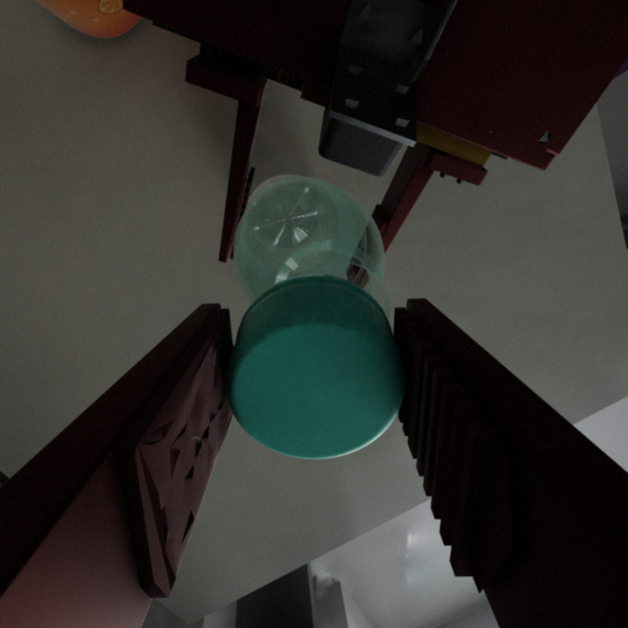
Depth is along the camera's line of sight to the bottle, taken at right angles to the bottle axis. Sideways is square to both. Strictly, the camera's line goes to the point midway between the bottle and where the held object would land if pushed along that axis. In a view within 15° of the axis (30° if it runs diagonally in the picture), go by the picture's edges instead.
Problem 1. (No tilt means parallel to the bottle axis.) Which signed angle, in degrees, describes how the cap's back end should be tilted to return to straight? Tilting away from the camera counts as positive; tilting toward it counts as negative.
-2°
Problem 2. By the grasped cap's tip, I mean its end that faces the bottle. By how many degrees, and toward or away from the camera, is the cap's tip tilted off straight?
2 degrees, toward the camera.
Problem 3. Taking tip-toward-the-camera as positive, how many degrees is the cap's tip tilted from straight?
2 degrees
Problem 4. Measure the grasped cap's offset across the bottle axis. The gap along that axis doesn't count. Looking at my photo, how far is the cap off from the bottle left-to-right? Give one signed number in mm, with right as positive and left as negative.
-8 mm
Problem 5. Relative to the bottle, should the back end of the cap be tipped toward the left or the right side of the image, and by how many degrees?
Toward the right side, 8 degrees
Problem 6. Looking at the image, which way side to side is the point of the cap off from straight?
Right
